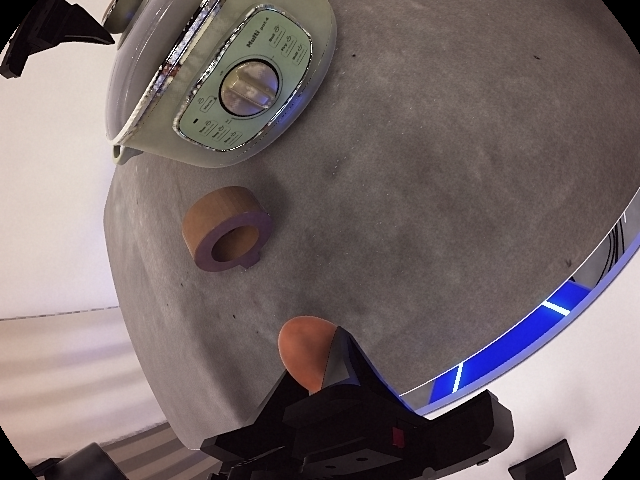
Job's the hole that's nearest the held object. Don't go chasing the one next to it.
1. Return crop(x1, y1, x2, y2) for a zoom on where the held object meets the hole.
crop(170, 160, 410, 400)
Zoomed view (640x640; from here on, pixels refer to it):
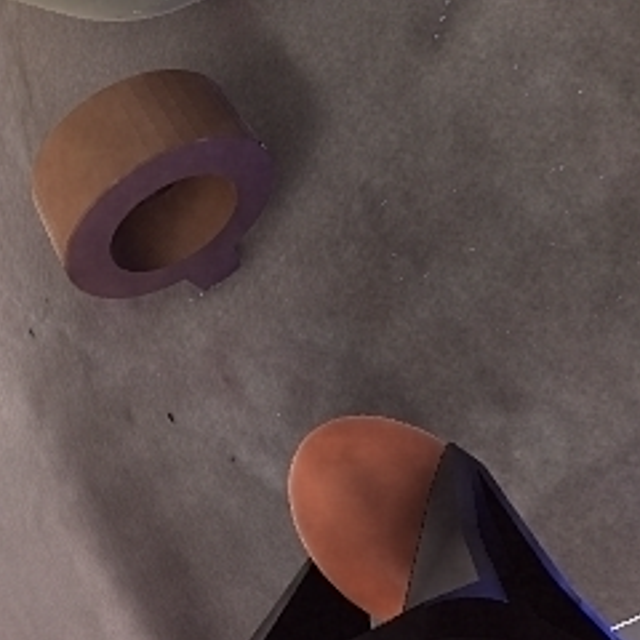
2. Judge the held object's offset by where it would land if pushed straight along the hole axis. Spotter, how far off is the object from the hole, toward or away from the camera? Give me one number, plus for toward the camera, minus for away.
+20 mm
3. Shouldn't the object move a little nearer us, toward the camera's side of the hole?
No
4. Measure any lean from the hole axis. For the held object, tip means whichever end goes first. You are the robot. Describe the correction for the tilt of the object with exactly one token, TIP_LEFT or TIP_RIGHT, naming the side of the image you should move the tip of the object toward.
TIP_RIGHT
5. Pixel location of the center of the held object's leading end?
x=309, y=435
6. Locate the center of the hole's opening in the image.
x=175, y=225
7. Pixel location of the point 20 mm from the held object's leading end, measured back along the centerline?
x=369, y=493
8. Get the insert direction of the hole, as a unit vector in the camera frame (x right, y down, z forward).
[-0.59, -0.73, 0.34]
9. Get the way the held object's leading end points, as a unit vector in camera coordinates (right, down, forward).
[-0.72, -0.62, 0.30]
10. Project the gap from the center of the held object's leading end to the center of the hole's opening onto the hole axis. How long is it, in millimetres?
79 mm
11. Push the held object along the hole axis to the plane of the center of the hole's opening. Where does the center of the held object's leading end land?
x=156, y=195
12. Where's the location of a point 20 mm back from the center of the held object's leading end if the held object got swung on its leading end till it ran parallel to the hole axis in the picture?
x=357, y=503
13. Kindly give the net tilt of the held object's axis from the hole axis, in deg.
10
